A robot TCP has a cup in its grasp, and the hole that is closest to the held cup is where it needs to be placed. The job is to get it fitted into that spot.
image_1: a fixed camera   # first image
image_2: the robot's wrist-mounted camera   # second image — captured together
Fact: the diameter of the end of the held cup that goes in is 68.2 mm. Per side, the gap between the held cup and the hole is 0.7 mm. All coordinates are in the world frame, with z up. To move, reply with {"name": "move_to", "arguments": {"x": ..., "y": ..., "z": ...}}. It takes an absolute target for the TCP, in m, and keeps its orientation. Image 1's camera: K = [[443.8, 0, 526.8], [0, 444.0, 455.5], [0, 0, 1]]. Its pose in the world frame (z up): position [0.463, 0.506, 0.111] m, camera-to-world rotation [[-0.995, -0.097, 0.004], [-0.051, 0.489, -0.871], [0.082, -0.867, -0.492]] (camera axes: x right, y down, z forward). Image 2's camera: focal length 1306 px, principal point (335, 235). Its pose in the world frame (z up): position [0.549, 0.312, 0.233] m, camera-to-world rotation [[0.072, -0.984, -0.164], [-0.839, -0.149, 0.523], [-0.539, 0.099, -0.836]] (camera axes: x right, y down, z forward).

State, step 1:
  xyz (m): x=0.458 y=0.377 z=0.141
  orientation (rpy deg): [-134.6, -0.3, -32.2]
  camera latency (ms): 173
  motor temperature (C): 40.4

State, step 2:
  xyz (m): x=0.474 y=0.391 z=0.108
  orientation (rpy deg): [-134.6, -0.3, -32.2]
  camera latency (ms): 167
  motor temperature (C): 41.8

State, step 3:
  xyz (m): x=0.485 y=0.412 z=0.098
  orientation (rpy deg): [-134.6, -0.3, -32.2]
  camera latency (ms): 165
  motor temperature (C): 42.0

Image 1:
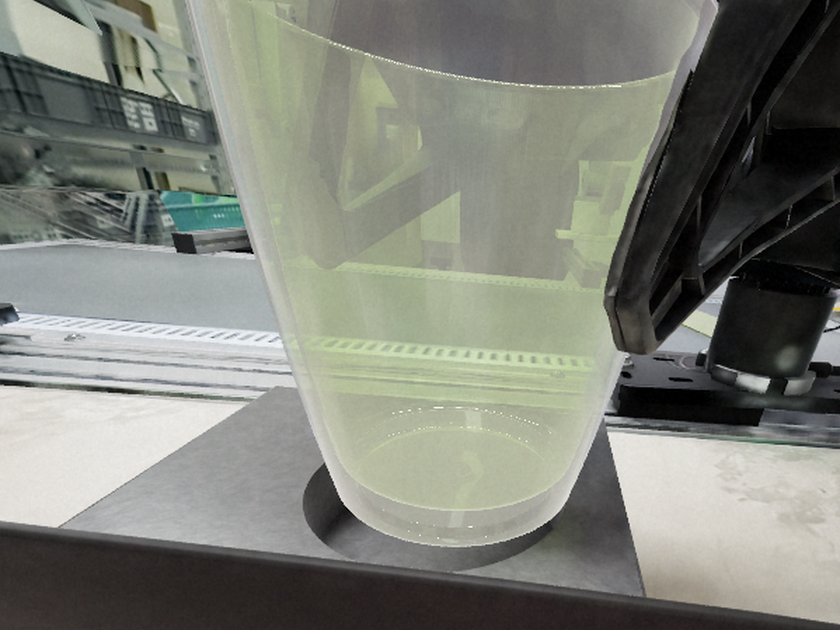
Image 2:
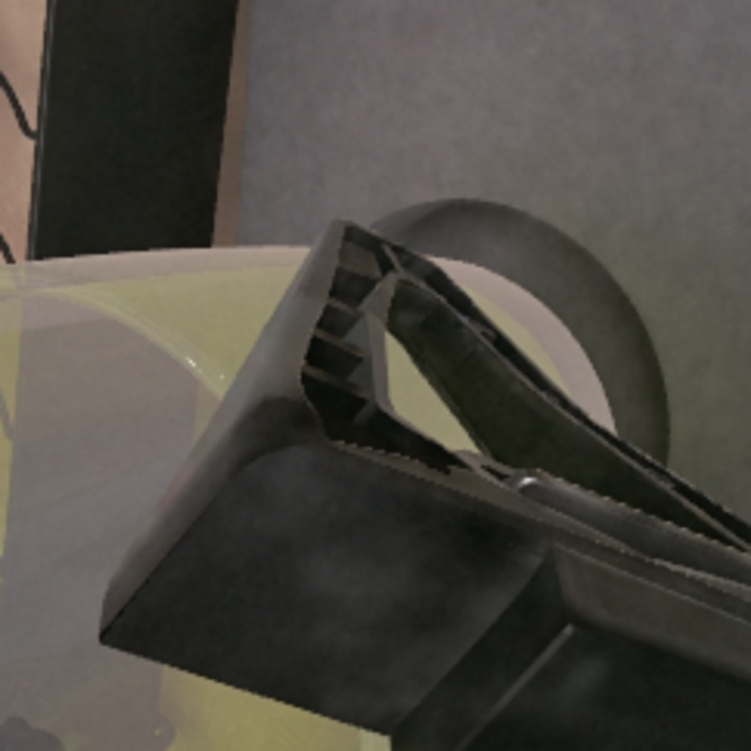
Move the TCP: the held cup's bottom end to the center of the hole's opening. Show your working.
Now at x=0.485 y=0.412 z=0.098
Move by x=0.005 y=-0.001 z=-0.004
x: 0.485 + 0.005 = 0.490
y: 0.412 - 0.001 = 0.411
z: 0.098 - 0.004 = 0.094
So: {"name": "move_to", "arguments": {"x": 0.490, "y": 0.411, "z": 0.094}}

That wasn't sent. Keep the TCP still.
{"name": "move_to", "arguments": {"x": 0.485, "y": 0.412, "z": 0.098}}

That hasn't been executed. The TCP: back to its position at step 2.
{"name": "move_to", "arguments": {"x": 0.474, "y": 0.391, "z": 0.108}}
